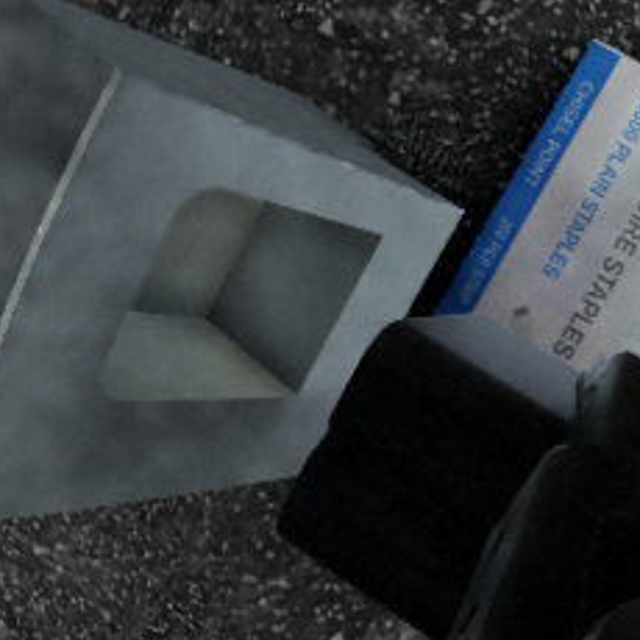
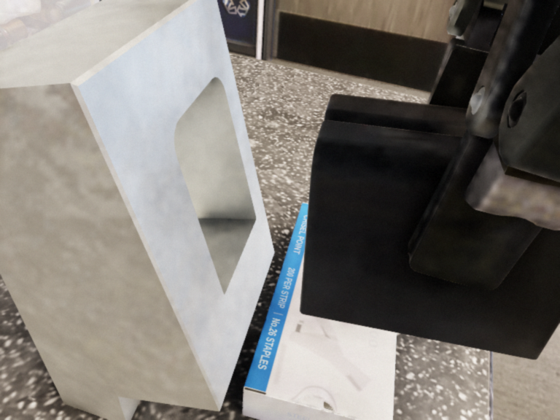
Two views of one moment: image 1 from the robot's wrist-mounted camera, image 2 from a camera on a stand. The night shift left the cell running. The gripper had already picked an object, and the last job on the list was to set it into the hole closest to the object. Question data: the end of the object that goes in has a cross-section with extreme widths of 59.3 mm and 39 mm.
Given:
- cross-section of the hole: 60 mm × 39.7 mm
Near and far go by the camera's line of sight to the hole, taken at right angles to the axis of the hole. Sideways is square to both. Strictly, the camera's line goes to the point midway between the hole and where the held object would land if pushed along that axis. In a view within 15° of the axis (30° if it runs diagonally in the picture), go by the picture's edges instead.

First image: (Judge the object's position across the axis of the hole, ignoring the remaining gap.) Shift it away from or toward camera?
Toward
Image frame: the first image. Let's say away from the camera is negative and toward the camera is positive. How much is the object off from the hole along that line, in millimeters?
-5.7 mm
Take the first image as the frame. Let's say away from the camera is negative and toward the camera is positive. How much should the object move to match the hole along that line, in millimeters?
+5.7 mm
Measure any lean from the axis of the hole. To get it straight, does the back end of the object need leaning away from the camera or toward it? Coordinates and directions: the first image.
Toward the camera
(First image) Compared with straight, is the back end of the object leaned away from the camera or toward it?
Away from the camera
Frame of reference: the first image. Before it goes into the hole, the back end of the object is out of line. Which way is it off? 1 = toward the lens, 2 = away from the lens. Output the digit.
2
